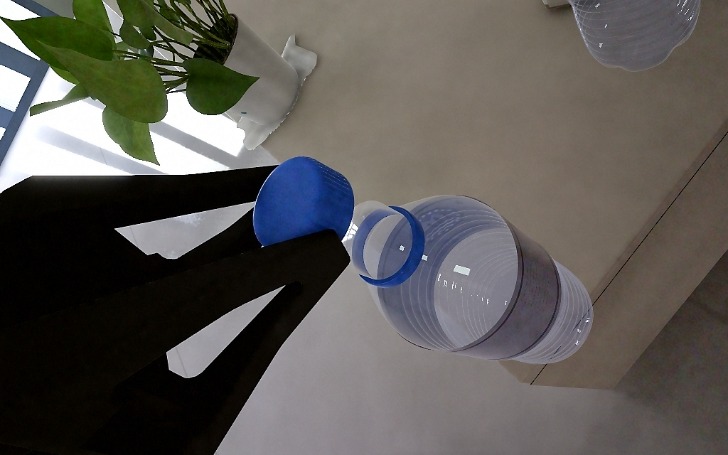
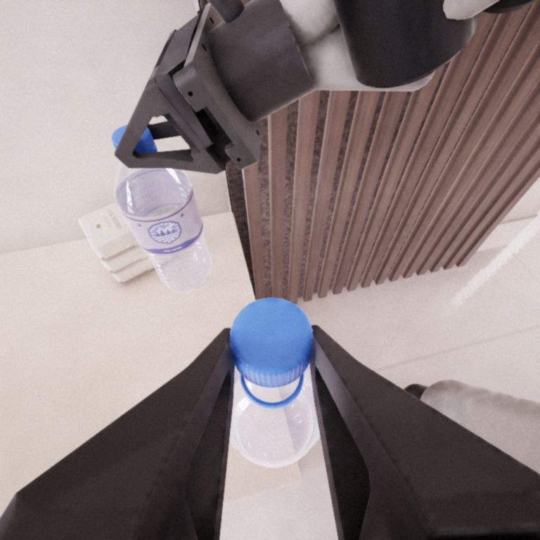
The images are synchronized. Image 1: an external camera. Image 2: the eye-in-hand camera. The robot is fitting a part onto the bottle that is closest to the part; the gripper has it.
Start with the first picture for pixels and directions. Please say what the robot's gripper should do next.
It's lined up and straight, so slide it straight on.

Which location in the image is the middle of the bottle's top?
(363, 236)

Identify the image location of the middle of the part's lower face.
(316, 216)

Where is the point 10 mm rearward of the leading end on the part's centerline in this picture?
(292, 204)

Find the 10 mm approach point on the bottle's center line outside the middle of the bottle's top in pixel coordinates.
(344, 227)

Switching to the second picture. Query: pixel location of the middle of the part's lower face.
(271, 347)

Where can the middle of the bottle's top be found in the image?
(271, 365)

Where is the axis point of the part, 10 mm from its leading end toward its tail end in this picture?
(271, 335)

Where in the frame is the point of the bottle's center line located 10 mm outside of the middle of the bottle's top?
(271, 357)

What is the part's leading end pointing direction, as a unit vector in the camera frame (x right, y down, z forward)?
[0.02, 0.60, 0.80]

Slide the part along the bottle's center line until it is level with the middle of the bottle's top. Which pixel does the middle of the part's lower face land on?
(272, 365)

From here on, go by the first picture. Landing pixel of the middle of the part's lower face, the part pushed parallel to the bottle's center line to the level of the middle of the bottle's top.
(363, 236)

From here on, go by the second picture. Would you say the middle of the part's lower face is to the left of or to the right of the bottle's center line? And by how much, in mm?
0.1 mm right
